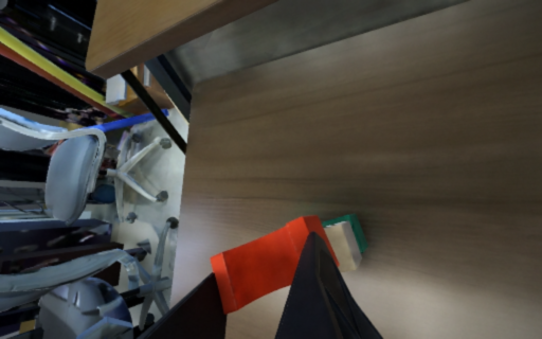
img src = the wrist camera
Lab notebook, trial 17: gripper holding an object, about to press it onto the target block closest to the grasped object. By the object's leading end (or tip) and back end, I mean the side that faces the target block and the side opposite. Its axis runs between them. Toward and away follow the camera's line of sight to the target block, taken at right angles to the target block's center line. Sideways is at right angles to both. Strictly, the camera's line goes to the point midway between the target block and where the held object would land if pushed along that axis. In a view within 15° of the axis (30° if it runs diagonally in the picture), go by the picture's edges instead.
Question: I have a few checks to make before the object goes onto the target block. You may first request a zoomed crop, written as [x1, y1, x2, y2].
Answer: [160, 119, 380, 339]
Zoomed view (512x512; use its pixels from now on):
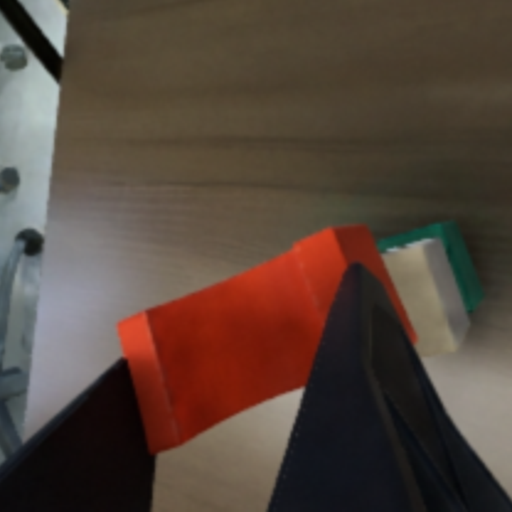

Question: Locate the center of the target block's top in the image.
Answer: (339, 317)

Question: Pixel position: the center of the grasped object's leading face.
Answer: (287, 319)

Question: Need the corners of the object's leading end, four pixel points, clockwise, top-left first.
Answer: (181, 302), (366, 221), (419, 341), (214, 411)

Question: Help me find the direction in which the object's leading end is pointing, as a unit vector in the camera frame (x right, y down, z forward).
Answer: [0.44, 0.17, 0.88]

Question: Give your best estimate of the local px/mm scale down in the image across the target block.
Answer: 3.6

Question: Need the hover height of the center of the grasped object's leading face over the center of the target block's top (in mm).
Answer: 26 mm

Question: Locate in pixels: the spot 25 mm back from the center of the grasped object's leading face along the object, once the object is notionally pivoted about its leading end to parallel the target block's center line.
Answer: (235, 341)

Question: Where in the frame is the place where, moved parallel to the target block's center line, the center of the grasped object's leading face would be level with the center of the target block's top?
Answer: (326, 302)

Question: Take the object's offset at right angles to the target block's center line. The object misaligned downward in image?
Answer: No

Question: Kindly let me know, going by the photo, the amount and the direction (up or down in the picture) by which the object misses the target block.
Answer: Up, 5 mm

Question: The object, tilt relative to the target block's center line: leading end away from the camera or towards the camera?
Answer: Away

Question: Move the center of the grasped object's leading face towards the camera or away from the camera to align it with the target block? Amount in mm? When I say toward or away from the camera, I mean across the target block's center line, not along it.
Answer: Towards, 2 mm

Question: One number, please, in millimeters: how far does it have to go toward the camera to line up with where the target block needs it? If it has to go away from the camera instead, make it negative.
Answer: +2 mm

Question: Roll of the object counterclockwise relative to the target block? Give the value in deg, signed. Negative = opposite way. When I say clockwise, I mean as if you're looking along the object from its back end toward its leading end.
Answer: +7

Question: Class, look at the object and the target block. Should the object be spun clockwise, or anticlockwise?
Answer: clockwise

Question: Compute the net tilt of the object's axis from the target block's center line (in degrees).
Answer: 4 degrees
